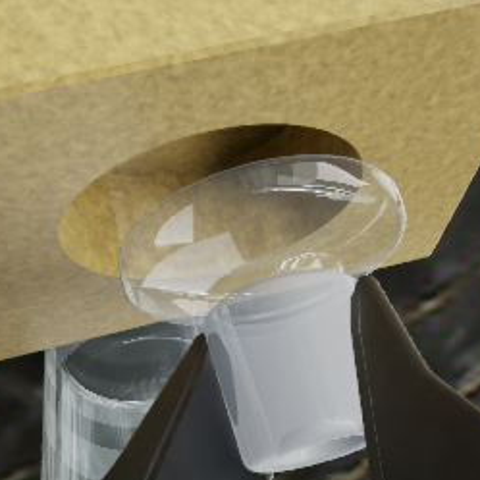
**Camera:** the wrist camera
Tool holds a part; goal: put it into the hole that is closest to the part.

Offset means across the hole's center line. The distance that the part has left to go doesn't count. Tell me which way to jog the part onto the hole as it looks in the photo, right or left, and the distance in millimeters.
Left, 4.8 millimeters
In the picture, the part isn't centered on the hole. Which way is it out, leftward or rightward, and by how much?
Rightward, 4.8 mm
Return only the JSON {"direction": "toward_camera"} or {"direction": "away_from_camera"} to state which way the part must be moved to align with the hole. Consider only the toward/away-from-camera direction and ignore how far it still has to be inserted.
{"direction": "toward_camera"}
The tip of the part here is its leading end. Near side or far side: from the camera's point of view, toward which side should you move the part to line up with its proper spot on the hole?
Near side
